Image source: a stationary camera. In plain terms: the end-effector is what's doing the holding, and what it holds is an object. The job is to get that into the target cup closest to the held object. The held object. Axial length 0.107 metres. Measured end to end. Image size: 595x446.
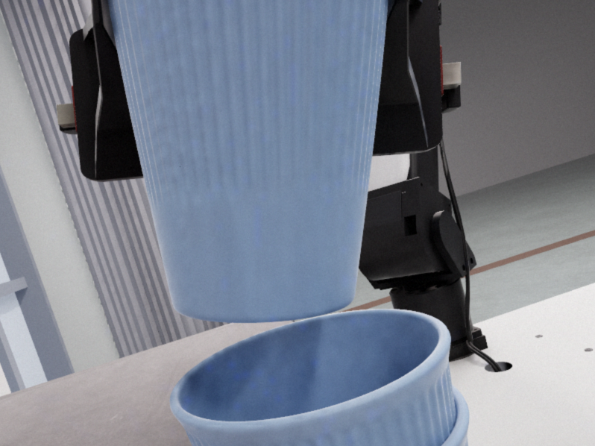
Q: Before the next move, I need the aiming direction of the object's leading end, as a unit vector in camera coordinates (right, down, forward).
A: [0.07, 0.98, 0.18]
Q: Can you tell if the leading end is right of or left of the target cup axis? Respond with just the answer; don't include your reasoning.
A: Left
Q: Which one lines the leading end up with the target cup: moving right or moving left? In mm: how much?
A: Right, 7 mm
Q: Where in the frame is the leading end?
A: [262, 301]
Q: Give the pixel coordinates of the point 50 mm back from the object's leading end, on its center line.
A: [253, 135]
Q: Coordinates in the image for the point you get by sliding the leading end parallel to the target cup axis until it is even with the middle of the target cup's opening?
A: [277, 353]
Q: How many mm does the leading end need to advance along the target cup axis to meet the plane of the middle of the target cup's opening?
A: 18 mm
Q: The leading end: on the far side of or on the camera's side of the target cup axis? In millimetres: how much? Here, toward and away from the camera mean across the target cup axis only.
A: Far side, 8 mm
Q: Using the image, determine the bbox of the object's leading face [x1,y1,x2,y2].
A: [173, 284, 354, 324]
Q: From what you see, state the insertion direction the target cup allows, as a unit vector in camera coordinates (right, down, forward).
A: [0.29, 0.95, 0.14]
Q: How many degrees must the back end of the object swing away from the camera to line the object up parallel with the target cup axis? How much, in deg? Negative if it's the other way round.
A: +1
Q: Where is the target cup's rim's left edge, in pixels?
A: [177, 389]
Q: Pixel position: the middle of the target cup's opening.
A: [300, 355]
